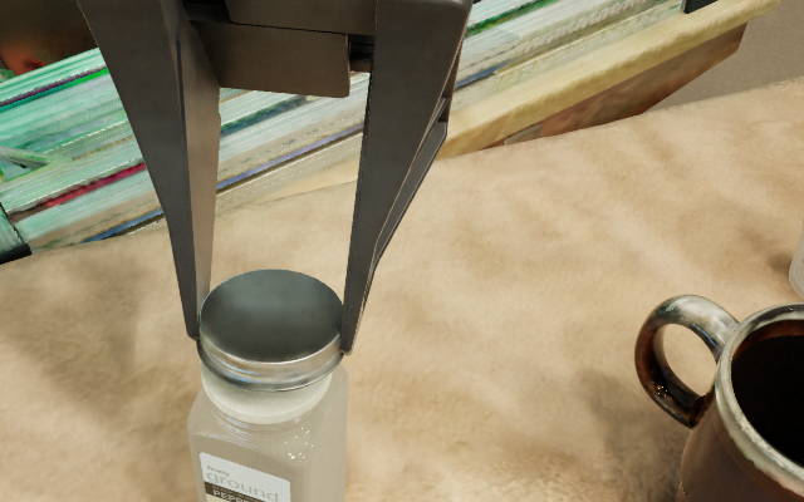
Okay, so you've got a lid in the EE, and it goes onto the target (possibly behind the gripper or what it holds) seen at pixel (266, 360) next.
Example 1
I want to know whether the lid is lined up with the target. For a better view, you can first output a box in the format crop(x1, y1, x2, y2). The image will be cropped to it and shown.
crop(160, 220, 420, 480)
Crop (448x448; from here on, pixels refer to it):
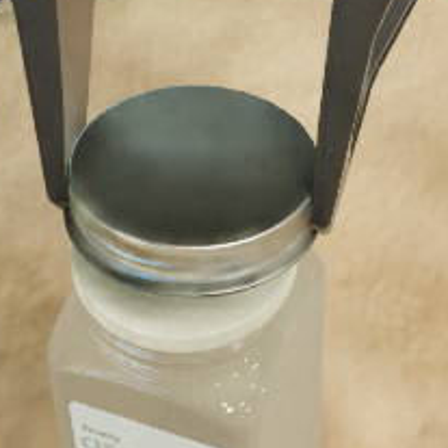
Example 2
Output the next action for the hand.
Swing the lid's top 2° left and 11° towards the camera, pivoting on its bottom. Shift the lid 0.0020 m left and 0.0036 m towards the camera. Then push it straight on.
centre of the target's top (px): [184, 242]
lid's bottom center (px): [194, 208]
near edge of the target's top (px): [189, 339]
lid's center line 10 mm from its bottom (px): [194, 163]
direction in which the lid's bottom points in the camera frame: [-0.08, 0.79, 0.61]
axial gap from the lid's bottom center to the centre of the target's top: 0.0047 m
